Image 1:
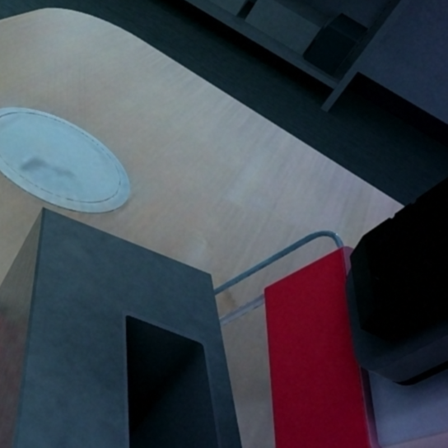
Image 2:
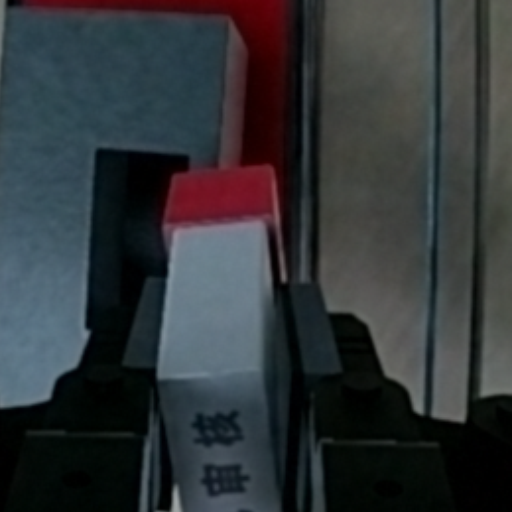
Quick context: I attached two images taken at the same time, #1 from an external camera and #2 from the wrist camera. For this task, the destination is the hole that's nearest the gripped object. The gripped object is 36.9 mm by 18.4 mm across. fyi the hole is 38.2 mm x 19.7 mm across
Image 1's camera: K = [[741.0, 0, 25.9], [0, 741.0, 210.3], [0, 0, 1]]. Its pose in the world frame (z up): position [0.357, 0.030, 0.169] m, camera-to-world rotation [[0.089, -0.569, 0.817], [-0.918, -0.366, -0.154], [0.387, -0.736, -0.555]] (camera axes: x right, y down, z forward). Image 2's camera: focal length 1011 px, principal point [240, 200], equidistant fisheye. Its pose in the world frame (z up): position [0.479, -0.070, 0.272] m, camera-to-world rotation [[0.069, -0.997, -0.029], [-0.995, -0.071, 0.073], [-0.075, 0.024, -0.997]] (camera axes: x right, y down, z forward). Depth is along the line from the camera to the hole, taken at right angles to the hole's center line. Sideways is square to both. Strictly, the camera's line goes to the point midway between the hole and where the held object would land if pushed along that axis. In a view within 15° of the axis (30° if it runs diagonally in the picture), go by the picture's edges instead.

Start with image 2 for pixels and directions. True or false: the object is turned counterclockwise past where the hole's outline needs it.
True

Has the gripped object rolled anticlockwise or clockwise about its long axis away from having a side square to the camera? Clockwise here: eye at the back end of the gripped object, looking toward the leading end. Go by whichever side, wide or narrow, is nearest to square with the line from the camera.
Anticlockwise

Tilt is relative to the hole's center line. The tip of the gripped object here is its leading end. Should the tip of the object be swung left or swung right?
It should be swung right.

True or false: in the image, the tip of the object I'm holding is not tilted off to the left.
False

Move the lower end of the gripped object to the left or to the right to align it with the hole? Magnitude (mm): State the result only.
Left, 21.4 mm

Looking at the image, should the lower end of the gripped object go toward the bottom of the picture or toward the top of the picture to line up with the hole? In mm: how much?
Up, 1.7 mm

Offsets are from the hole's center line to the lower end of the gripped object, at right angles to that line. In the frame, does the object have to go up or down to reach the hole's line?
It has to go up in the frame.

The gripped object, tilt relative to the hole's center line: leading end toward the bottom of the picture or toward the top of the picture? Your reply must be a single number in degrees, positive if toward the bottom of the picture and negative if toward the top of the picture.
-22
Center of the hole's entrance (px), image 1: [170, 394]
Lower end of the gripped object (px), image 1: [307, 383]
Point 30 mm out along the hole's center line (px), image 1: [252, 295]
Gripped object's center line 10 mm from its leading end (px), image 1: [345, 369]
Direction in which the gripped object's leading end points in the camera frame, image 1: [-0.40, 0.43, 0.81]
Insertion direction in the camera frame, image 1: [-0.39, 0.74, 0.56]
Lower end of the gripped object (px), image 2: [234, 259]
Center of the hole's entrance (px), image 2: [136, 243]
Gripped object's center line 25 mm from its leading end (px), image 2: [231, 328]
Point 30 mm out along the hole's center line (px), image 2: [105, 254]
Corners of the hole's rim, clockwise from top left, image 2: [95, 147], [189, 153], [177, 339], [84, 331]
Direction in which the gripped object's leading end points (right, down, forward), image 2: [0.01, -0.40, 0.91]
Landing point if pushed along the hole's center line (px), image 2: [240, 252]
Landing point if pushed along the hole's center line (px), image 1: [262, 429]

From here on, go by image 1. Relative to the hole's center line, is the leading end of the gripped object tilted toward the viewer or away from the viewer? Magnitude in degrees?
Away, 16°
